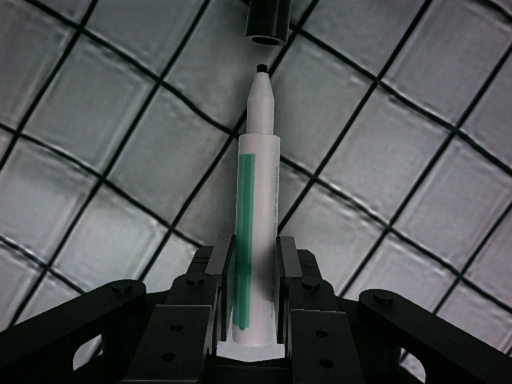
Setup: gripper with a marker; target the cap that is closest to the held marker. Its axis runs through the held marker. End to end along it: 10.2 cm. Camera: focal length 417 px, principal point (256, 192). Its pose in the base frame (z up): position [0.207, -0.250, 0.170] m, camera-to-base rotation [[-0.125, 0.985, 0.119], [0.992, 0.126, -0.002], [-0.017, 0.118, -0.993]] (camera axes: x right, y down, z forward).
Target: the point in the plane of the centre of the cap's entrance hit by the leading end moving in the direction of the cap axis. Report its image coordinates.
(265, 42)

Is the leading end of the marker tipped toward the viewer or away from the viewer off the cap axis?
away

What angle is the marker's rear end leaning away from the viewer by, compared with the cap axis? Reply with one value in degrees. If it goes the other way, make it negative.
-11

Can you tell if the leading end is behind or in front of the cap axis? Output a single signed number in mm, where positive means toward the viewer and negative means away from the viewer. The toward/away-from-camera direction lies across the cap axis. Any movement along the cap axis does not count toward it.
-1.9

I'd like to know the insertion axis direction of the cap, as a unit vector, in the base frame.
[-1.00, 0.00, 0.00]

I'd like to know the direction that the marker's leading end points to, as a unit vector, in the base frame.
[-0.98, -0.09, -0.18]

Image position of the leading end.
(262, 66)

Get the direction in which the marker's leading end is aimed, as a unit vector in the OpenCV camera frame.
[0.04, -1.00, 0.06]

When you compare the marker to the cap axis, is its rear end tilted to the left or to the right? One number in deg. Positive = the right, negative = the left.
+5

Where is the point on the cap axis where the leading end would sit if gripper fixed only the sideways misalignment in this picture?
(262, 65)

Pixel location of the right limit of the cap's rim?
(279, 43)

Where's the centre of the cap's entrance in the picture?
(265, 41)

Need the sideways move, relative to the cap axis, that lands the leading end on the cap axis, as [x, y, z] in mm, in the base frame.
[0.0, 0.2, 1.9]
